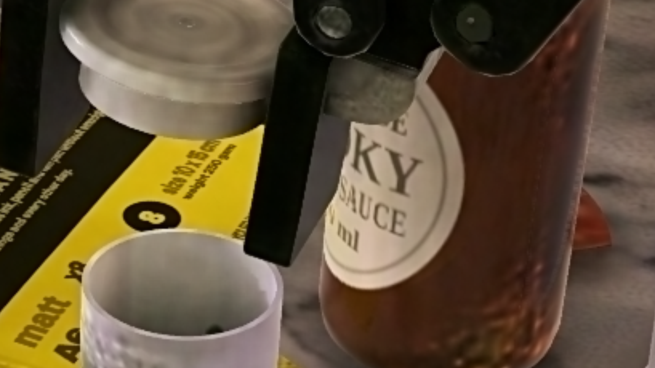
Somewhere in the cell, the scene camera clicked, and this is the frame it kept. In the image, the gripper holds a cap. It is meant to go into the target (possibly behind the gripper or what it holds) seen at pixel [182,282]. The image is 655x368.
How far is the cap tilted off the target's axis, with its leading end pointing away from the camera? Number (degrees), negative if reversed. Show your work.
If it were straight, the cap would be seen about 61° from end-on
It's seen about 61° from end-on
Its upper end leans 61 - 61 = 0°
So: 0
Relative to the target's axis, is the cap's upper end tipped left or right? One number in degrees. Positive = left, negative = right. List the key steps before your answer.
Leading end at [175, 89]
10 mm back along its center line: [186, 27]
If it were straight, that would be at [178, 27]
The difference has a component of 7.9 px right
At about 7.22 px/mm, that's 7.9 / 7.22 = 1.1 mm
Its upper end leans asin(1.1 / 10) = 6° that way, so its leading end points left
So: -6
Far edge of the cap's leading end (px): [177, 44]
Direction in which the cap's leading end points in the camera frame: [-0.16, 0.84, 0.51]
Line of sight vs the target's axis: 56°
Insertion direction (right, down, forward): [-0.05, 0.85, 0.52]
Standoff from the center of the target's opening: 32.5 mm
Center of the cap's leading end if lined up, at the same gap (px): [192, 90]
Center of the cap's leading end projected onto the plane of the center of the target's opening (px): [166, 282]
